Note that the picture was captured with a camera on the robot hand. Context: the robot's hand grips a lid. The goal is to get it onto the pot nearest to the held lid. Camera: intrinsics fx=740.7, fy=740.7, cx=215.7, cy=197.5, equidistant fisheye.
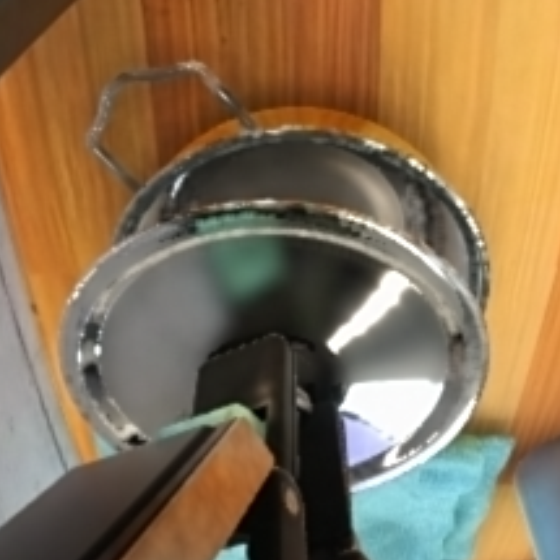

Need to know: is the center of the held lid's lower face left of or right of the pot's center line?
Left
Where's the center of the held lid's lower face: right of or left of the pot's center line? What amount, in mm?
Left, 5.2 mm
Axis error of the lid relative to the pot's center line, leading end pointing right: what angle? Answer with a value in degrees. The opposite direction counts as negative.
-1
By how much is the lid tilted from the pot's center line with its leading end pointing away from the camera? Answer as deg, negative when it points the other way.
0
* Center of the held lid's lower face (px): [272, 374]
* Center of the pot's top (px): [298, 301]
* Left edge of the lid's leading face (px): [91, 364]
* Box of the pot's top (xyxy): [107, 132, 490, 425]
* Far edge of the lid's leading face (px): [267, 479]
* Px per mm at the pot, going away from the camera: 2.9
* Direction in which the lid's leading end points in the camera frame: [0.09, -0.55, 0.83]
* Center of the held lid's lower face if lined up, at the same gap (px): [295, 375]
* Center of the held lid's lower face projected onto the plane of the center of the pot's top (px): [277, 301]
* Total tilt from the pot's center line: 1°
